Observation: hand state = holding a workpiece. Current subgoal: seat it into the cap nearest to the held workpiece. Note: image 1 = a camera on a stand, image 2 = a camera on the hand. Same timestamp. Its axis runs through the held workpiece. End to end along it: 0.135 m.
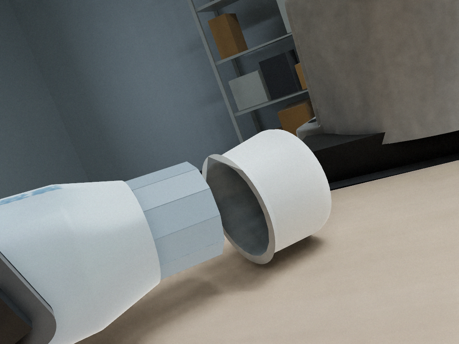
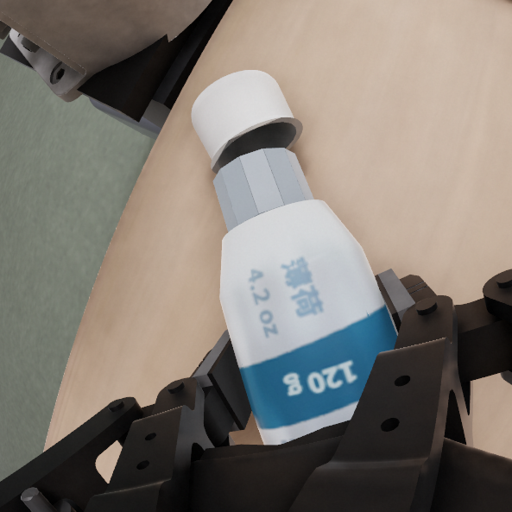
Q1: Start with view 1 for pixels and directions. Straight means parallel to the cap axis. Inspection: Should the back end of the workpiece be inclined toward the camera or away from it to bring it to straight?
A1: The back end should be inclined 3° toward the camera.
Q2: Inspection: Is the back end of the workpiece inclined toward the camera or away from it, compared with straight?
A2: The back end is inclined 3° away from the camera.
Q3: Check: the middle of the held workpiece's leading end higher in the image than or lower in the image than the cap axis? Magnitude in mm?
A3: higher, 5.5 mm
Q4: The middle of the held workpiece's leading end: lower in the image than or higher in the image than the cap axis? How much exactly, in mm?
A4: higher, 5.5 mm
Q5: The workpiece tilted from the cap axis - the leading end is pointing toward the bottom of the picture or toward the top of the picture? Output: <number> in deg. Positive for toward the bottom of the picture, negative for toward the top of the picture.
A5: 7
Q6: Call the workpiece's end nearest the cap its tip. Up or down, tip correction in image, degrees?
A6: Up 7°
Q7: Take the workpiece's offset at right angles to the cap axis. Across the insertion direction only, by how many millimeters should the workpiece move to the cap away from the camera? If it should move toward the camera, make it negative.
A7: -2.9 mm
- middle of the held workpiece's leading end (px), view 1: (201, 209)
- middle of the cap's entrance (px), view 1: (235, 209)
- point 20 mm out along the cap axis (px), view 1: (184, 237)
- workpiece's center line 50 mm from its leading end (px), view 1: (44, 265)
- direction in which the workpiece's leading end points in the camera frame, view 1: [0.87, -0.29, 0.39]
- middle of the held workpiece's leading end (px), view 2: (255, 171)
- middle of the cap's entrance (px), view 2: (257, 148)
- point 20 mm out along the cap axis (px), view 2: (280, 192)
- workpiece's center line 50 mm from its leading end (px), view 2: (301, 300)
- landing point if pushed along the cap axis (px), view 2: (244, 150)
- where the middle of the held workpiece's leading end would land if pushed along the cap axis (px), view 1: (224, 196)
